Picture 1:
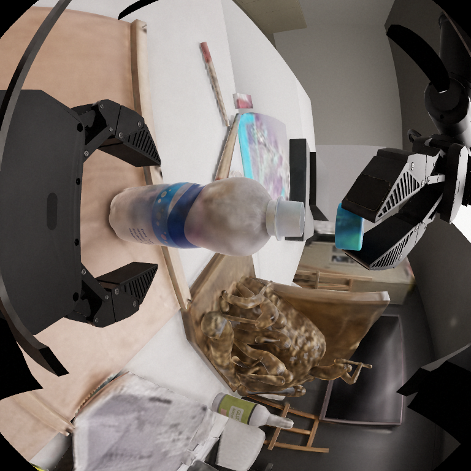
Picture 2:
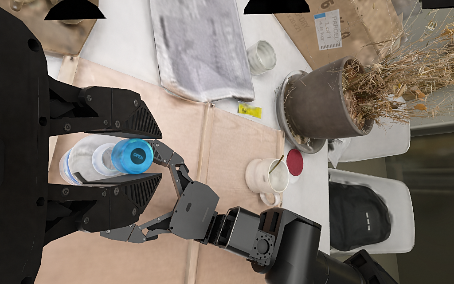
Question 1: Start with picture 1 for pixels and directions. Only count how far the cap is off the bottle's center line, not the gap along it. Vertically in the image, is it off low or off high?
Low
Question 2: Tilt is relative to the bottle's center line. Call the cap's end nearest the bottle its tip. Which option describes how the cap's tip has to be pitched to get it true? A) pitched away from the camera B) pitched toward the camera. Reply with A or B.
B
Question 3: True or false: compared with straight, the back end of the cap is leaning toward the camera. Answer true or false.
true
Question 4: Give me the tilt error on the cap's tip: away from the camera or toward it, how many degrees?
Away from the camera, 10.6°
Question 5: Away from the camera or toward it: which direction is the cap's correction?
Away from the camera.
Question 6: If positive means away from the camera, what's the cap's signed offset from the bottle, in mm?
-4.1 mm
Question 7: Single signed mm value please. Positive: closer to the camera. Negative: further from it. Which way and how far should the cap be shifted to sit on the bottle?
-4.1
